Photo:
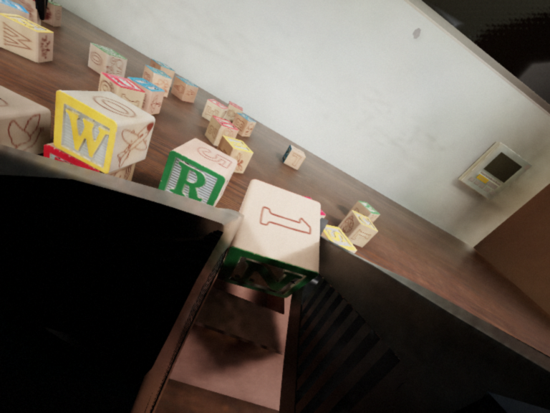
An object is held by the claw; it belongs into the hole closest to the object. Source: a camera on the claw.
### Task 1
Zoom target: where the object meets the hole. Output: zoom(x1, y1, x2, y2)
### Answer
zoom(140, 160, 350, 370)
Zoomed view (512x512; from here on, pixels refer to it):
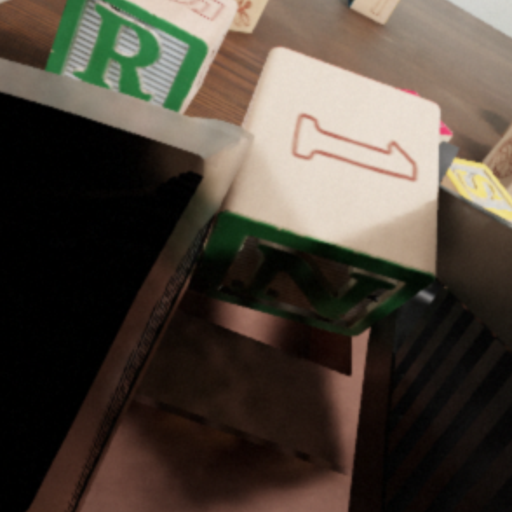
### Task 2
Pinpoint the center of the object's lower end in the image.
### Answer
(290, 234)
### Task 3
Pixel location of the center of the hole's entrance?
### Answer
(271, 260)
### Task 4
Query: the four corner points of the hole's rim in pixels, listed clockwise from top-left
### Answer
(208, 167), (352, 233), (351, 377), (154, 299)
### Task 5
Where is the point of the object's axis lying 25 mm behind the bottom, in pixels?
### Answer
(338, 165)
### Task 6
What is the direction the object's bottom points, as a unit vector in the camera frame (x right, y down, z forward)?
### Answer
[-0.33, 0.57, 0.75]
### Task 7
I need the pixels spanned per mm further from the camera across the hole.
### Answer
3.7
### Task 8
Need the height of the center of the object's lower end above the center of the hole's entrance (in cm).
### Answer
0.81 cm
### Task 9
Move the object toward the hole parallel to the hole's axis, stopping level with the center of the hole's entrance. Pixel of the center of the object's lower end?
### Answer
(271, 262)
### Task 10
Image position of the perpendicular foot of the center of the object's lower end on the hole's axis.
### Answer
(290, 232)
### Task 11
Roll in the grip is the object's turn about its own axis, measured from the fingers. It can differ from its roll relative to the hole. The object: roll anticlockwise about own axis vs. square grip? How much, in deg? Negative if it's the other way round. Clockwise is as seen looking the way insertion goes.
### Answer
3
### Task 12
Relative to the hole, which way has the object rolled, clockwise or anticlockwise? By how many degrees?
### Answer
Anticlockwise, 3 degrees
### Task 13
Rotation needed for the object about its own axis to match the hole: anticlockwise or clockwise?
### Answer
Clockwise
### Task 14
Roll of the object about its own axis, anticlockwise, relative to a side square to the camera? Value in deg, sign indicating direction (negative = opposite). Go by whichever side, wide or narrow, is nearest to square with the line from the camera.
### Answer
20
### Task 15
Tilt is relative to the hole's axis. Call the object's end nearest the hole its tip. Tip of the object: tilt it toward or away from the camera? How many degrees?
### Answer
Toward, 23°
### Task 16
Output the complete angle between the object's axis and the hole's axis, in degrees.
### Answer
23 degrees
